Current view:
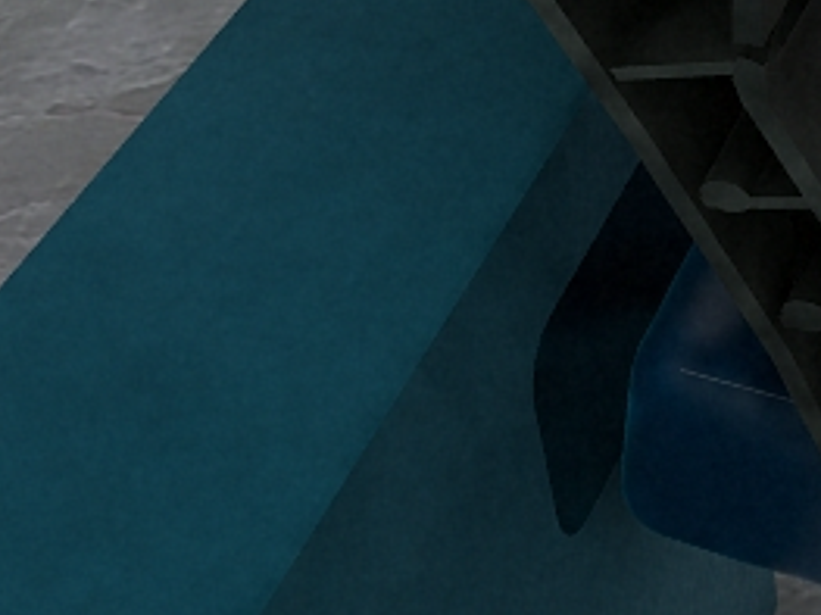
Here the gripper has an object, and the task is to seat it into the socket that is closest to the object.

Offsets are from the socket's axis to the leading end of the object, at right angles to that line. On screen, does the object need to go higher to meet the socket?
No

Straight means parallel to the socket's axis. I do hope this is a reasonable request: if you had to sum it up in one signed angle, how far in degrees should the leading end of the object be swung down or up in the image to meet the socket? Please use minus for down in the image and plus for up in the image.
-8°

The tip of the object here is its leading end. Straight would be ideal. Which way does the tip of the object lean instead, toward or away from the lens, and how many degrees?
Toward the lens, 8°
